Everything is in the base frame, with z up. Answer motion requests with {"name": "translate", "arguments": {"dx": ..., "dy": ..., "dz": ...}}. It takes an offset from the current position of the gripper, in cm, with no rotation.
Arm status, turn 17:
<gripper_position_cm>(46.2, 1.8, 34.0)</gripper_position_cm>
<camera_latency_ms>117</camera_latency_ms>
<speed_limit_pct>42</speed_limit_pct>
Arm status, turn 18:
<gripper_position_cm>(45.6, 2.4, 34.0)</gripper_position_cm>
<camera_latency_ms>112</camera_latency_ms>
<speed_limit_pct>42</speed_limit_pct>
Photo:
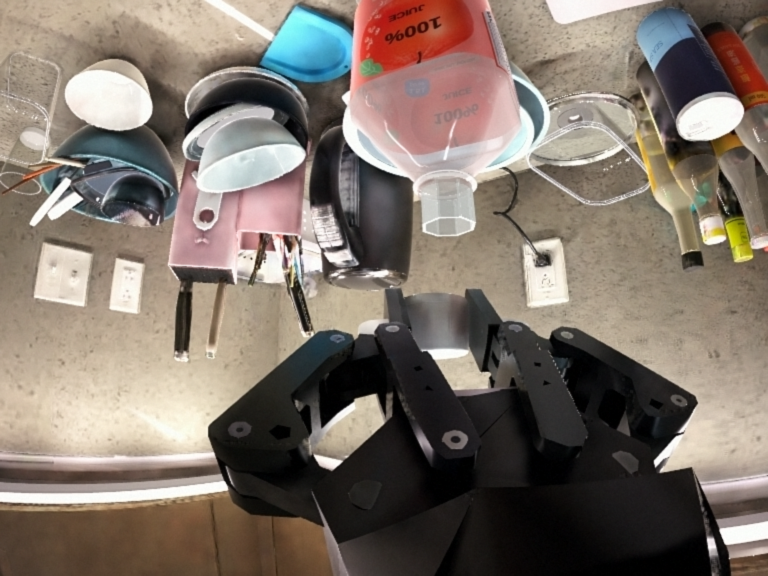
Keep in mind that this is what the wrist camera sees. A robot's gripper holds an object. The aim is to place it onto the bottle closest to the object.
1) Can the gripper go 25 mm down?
{"name": "translate", "arguments": {"dx": 0.0, "dy": 0.0, "dz": -2.5}}
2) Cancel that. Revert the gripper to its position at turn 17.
{"name": "translate", "arguments": {"dx": 0.6, "dy": -0.6, "dz": 0.0}}
